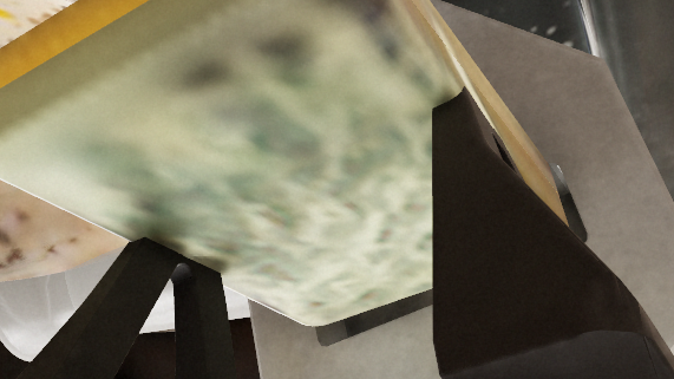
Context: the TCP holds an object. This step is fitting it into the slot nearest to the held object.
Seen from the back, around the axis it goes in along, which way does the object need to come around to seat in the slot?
Counterclockwise

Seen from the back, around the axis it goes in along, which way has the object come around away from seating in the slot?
Clockwise

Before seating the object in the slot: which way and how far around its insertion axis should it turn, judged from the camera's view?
counterclockwise 4°
